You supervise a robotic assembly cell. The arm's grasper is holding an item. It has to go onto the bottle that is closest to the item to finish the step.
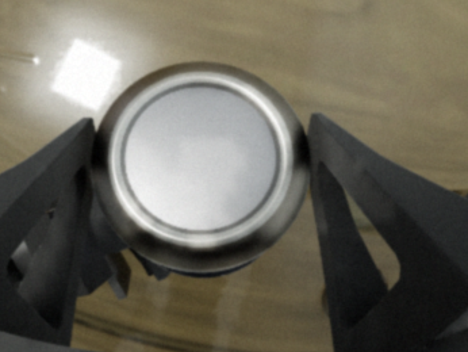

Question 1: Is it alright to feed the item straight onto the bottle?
No. Tilt the item's rear end 17° toward the bottom of the picture, pivoting on its leading end. Shift the item 16 mm toward the bottom of the picture. Then guide it straight on.
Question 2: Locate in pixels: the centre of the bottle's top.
(203, 203)
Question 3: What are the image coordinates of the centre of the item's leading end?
(200, 164)
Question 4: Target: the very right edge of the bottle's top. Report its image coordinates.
(285, 201)
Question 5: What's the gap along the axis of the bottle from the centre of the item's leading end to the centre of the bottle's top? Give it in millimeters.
Hard to tell from nearly end-on: roughly 19 to 35 mm. A look from the side would help.
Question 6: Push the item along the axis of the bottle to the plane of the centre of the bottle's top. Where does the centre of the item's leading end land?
(201, 160)
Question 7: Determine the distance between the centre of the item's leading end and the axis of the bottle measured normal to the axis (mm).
16
